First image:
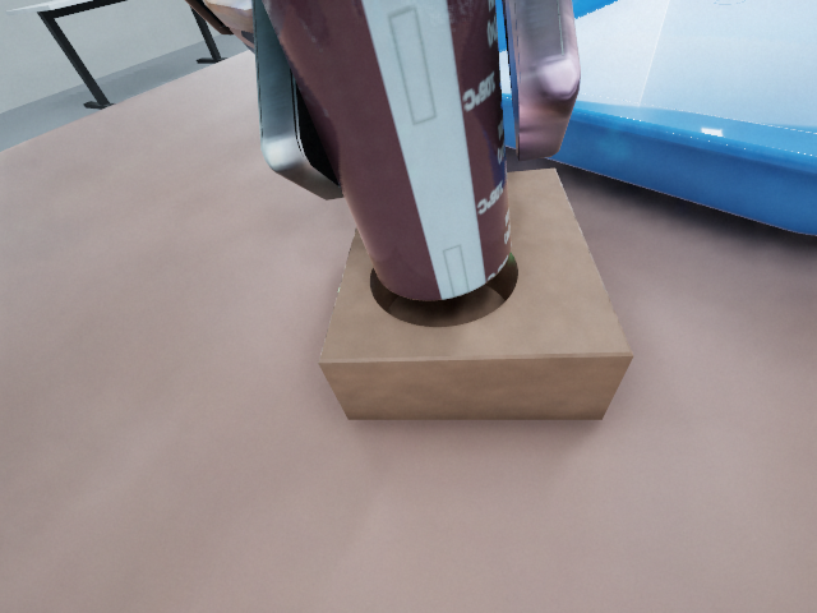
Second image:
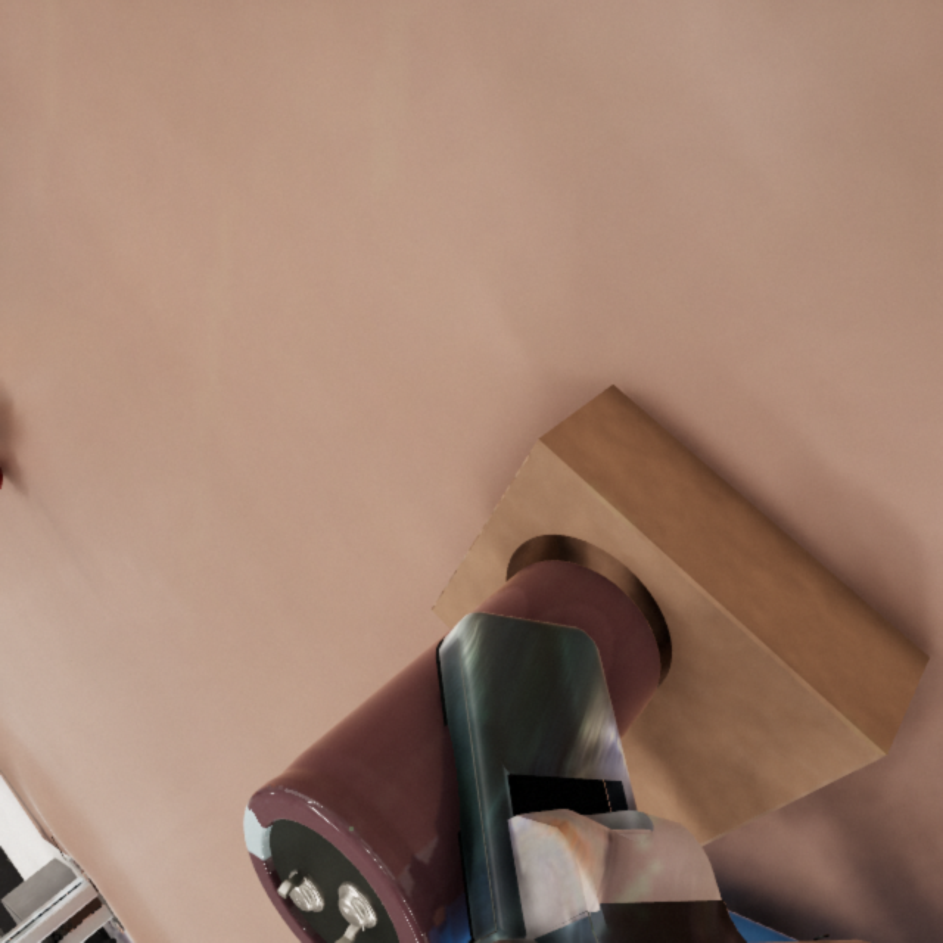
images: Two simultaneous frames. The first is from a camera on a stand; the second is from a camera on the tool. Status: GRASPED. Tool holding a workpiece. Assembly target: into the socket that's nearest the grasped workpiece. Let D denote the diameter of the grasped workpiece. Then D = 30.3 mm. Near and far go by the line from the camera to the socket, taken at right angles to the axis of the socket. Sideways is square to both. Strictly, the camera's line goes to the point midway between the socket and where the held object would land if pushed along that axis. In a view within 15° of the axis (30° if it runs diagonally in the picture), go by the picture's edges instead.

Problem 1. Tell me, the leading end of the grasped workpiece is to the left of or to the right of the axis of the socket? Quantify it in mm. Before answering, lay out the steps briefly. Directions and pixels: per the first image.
Leading end at (441,253), socket at (441,270)
Gap along the axis ≈ 3.6 mm
Pushed straight in, it lands at (442,265)
Its miss has a component of 1.1 px to the right
Scale that way ≈ 4.4 px/mm
Offset = 1.1 / 4.4 = 0.2 mm
Answer: 0.2 mm right
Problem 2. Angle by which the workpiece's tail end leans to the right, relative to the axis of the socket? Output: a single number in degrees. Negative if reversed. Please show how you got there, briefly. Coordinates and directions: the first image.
Leading end at (441,253)
30 mm back along its center line: (408,115)
If it were straight, that would be at (428,111)
The difference has a component of 20.4 px to the left
At about 6.04 px/mm, that's 20.4 / 6.04 = 3.4 mm
Its tail end leans asin(3.4 / 30) = 7° that way, so its leading end points to the right
Answer: -7
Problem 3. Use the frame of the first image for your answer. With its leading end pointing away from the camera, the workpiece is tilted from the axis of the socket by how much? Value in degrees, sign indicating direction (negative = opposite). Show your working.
Leading end at (441,253)
30 mm back along its center line: (408,115)
If it were straight, that would be at (428,111)
The difference has a component of 0.1 px nearer to the camera
At about 2.21 px/mm, that's 0.1 / 2.21 = 0.0 mm
Its tail end leans asin(0.0 / 30) = 0° that way
Answer: 0
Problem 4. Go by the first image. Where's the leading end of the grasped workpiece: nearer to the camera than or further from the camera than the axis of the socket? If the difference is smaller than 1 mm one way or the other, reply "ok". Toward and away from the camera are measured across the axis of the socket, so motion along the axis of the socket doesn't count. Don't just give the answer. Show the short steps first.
The first image: leading end at (441,253), socket at (441,270)
The second image: leading end at (579,637), socket at (583,618)
Let g be the gap along the axis, d the offset away from the first image's camera, and s the offset to the right in the first image
s ≈ 0.3 mm
In the first image it looks 3.8 mm out along the axis: 0.75 g + 0.66 d = 3.8
In the second image it looks 1.7 mm across the axis (right is positive): 1.0 d + 0.08 s = 1.7
Solving: g = 3.6 mm, d = 1.7 mm
Answer: further
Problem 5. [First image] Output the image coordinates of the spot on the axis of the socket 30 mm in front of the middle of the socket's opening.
(429,137)
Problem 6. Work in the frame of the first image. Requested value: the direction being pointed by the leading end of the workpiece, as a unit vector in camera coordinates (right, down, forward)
[0.25, 0.67, 0.70]
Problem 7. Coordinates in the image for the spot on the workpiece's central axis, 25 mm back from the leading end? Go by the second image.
(496,724)
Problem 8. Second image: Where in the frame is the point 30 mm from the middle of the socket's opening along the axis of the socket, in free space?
(476,730)
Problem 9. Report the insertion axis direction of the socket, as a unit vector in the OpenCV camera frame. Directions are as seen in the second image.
[0.62, -0.44, 0.65]
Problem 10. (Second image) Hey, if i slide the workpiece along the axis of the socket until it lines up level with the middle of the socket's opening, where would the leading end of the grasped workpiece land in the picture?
(590,626)
